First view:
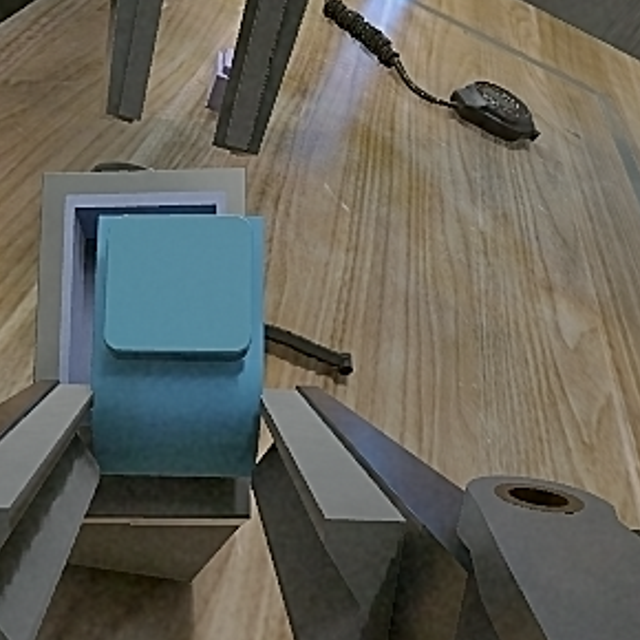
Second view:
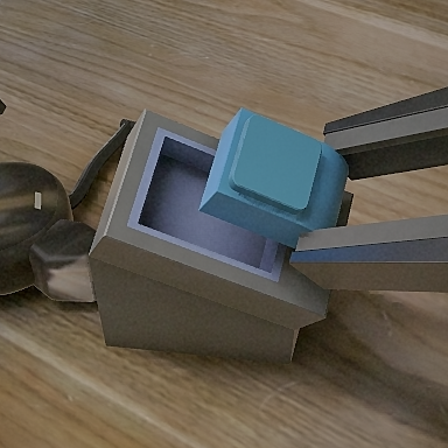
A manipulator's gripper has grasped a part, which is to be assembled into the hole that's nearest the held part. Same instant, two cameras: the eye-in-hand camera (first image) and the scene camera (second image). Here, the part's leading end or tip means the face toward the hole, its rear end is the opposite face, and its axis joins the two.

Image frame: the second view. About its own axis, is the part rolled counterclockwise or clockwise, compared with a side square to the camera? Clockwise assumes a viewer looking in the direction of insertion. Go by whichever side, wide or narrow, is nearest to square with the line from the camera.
counterclockwise
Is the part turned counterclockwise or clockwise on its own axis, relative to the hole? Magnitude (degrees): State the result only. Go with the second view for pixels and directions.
clockwise, 1°
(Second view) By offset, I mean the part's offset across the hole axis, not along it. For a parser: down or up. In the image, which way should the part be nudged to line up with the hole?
down
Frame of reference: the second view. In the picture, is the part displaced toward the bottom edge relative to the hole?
No
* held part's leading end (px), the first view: (178, 367)
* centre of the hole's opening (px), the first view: (143, 305)
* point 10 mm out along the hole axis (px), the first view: (139, 286)
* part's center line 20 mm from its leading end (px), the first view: (177, 331)
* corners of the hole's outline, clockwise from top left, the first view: (74, 207), (216, 204), (217, 410), (67, 411)
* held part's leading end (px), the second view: (272, 195)
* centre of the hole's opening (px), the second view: (218, 204)
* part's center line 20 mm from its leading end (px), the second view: (296, 174)
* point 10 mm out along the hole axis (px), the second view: (228, 195)
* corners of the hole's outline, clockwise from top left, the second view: (164, 135), (292, 187), (271, 273), (137, 223)
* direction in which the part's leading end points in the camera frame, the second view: [-0.29, 0.24, 0.92]
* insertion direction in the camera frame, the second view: [-0.31, 0.22, 0.93]
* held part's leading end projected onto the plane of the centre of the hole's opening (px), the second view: (266, 200)
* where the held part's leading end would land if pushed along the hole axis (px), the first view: (178, 375)
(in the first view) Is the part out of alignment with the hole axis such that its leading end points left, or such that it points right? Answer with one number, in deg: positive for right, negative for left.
-1
